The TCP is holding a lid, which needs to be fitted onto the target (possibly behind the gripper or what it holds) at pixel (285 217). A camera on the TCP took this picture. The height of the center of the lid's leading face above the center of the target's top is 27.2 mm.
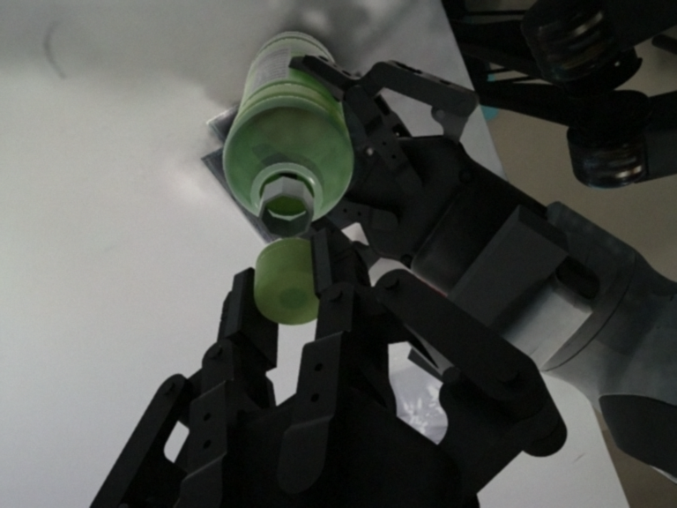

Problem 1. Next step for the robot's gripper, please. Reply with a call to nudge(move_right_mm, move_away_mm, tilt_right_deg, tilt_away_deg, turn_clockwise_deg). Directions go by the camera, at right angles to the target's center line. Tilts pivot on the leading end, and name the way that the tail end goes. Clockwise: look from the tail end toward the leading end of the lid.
nudge(-3.8, -7.0, -2, -1, 0)
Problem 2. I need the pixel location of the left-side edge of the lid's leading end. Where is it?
(255, 267)
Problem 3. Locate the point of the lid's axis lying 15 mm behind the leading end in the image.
(293, 293)
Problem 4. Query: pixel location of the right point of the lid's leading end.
(329, 269)
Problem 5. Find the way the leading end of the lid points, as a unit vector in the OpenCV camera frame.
[-0.08, -0.59, 0.80]
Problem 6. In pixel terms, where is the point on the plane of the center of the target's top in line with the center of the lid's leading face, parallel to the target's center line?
(293, 231)
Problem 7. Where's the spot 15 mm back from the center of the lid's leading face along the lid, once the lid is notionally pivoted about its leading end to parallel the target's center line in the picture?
(292, 292)
